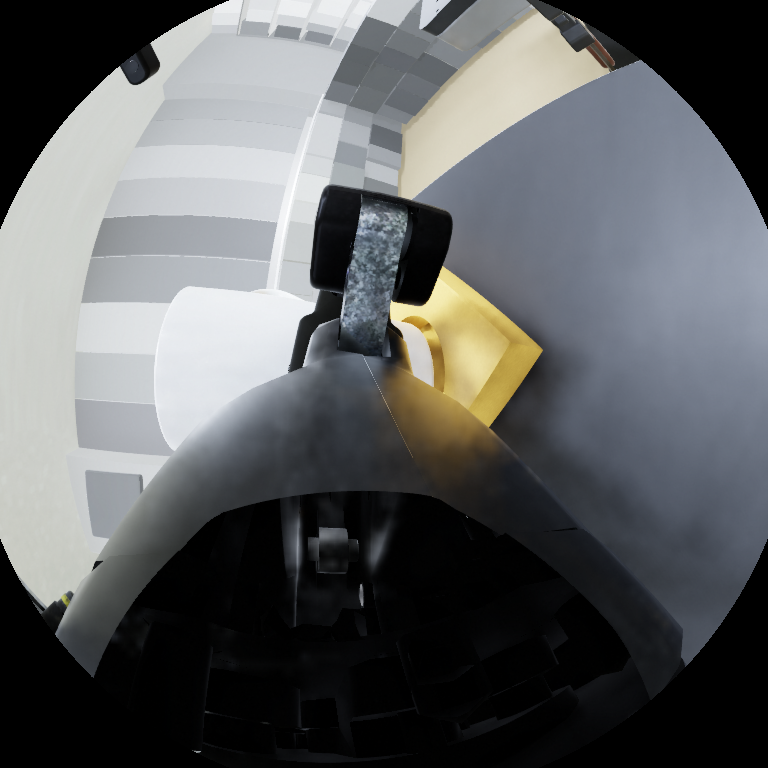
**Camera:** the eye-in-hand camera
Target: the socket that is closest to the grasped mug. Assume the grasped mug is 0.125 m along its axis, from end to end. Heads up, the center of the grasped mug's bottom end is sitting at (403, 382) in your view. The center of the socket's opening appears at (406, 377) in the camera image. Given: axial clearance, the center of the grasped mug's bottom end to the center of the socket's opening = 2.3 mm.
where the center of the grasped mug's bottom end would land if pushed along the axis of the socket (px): (407, 382)
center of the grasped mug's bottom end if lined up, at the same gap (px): (403, 377)
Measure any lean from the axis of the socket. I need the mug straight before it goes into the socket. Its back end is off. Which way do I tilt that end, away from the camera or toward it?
Toward the camera.
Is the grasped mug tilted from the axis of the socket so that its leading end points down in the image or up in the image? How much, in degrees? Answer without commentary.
0°
